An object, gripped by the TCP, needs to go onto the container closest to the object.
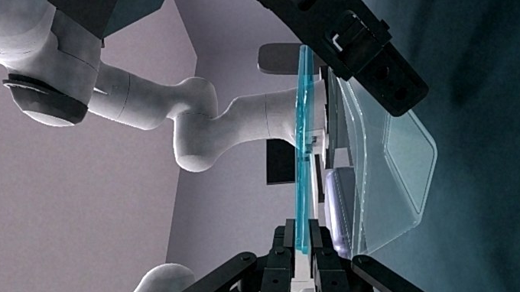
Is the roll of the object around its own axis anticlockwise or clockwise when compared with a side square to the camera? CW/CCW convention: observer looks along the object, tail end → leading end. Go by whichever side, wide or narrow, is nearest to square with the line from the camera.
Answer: Clockwise
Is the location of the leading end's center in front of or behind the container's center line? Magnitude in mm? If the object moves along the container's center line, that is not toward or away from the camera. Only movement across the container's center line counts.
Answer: Can't tell exactly from this view: somewhere between 29.0 mm in front and 2.0 mm in front. I'd look again from closer, or from another side.
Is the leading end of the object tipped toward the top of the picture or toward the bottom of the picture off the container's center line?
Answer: Down
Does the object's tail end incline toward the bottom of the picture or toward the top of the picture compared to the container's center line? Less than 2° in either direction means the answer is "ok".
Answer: Up
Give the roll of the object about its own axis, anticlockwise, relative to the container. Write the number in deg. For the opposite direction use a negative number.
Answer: 1
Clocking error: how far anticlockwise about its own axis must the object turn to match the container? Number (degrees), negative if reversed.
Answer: -1
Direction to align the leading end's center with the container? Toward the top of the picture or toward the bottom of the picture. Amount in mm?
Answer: 9.3 mm down
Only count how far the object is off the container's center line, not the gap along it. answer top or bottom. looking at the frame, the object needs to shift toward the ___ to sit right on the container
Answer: bottom
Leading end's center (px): (310, 144)
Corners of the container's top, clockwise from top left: (328, 51), (359, 133), (351, 274), (329, 163)
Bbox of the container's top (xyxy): [328, 51, 359, 274]
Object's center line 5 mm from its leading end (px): (303, 144)
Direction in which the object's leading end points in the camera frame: [0.99, 0.02, -0.14]
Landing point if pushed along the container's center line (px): (339, 141)
